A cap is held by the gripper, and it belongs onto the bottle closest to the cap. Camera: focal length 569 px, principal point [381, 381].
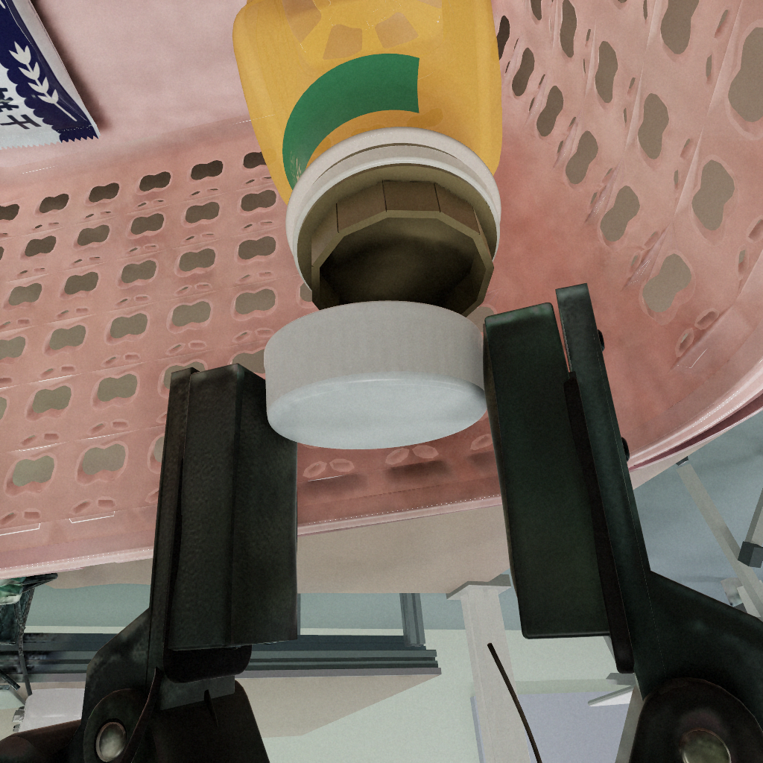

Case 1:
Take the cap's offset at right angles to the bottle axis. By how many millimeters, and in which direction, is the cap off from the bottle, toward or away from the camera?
6.4 mm away from the camera
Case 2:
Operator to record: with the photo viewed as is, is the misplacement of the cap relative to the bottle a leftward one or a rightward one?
Leftward
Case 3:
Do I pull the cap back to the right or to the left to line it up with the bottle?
right
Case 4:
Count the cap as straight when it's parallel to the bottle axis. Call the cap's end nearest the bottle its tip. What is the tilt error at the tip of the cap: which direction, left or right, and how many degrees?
Right, 2°
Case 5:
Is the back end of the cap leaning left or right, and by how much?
Left, 2°
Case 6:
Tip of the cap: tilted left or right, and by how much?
Right by 2°
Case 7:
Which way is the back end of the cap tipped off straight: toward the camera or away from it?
The back end is tipped away from the camera.
